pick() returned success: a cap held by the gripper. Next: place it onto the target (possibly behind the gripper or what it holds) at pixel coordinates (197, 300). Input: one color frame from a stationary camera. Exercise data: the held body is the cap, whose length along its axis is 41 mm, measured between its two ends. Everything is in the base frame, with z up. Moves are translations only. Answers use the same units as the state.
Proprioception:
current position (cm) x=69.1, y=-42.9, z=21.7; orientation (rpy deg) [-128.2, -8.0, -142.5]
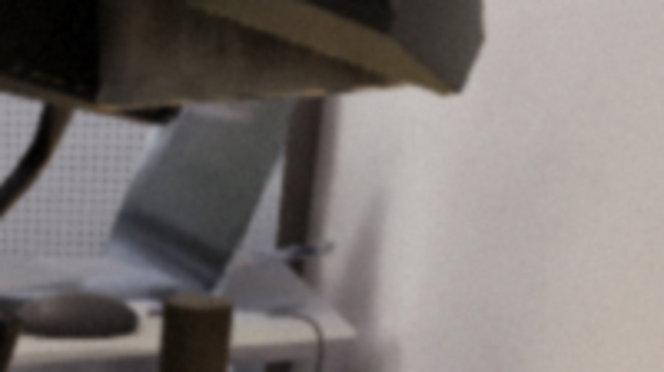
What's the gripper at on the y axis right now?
-42.9 cm
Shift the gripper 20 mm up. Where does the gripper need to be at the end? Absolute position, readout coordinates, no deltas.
x=69.1, y=-42.9, z=23.7
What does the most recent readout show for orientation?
[-128.2, -8.0, -142.5]
